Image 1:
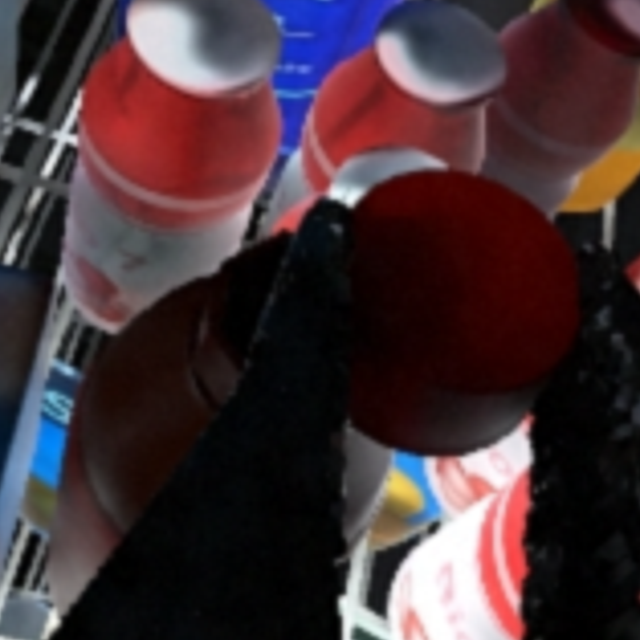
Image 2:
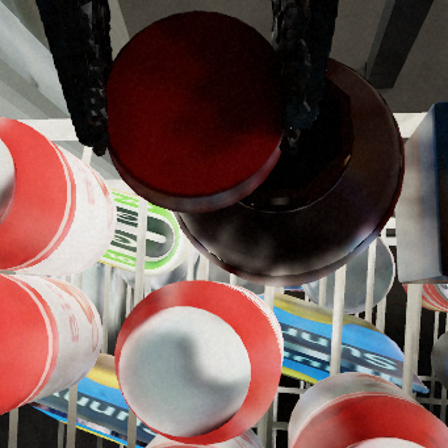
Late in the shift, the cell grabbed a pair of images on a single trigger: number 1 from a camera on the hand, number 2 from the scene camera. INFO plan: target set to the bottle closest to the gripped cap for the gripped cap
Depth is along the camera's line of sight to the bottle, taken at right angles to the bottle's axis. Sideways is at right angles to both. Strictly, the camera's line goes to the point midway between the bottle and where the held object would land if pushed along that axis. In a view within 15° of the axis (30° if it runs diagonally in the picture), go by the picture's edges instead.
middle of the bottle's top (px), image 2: (279, 132)
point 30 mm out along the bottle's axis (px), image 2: (277, 90)
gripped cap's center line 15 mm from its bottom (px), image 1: (463, 275)
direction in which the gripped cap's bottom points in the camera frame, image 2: [0.22, -0.04, 0.98]
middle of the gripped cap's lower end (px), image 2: (194, 123)
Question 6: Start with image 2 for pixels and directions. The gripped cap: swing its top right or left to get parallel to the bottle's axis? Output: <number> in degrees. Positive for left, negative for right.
5
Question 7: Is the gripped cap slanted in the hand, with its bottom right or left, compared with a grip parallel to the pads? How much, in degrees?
0°
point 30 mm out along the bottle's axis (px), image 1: (385, 181)
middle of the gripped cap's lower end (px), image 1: (426, 337)
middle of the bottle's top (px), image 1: (307, 314)
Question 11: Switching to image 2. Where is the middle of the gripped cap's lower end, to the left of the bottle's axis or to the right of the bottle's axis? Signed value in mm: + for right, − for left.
-14.0
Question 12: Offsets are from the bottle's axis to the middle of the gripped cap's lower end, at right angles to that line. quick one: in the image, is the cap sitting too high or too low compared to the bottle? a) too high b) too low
a
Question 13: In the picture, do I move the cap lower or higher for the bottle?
Move it lower in the picture.
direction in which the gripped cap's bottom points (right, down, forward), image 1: [-0.28, 0.51, 0.81]
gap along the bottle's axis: 4.5 mm
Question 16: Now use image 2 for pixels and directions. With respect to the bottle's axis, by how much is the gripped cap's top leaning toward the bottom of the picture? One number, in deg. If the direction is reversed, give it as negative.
1
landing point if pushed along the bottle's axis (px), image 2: (197, 128)
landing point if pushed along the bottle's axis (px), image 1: (413, 352)
